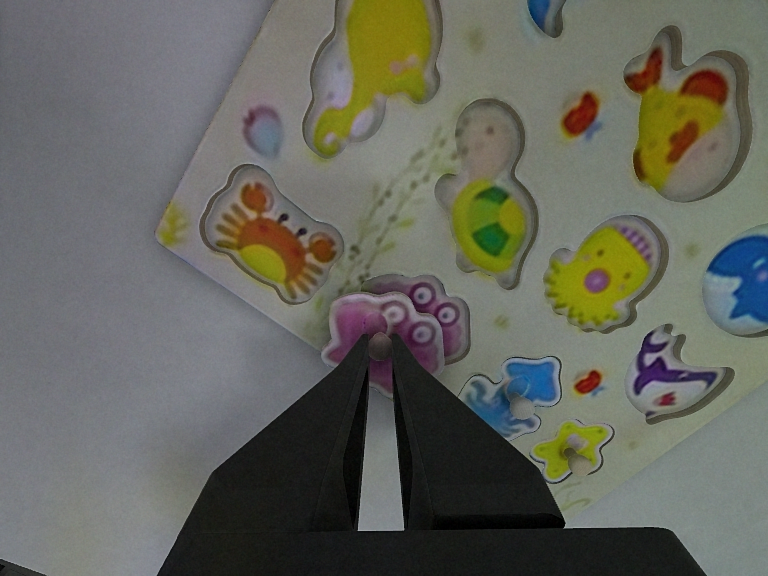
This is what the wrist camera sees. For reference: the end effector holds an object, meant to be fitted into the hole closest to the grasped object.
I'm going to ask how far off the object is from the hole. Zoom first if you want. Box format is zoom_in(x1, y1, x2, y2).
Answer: zoom_in(190, 220, 510, 540)
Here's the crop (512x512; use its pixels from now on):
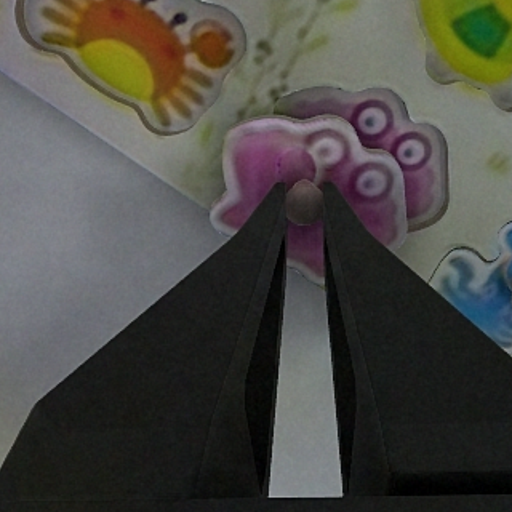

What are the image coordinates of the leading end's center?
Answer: (310, 194)

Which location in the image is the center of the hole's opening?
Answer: (357, 169)

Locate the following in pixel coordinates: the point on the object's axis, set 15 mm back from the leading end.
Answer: (312, 221)

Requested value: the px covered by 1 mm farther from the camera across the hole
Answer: 2.8

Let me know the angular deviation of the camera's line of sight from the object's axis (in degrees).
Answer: 29°

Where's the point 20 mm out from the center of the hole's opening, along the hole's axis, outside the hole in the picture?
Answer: (367, 202)

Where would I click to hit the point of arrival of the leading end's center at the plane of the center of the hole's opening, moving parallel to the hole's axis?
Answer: (310, 189)

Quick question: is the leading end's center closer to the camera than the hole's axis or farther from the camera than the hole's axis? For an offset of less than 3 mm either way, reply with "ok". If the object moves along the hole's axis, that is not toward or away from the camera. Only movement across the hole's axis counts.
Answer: farther
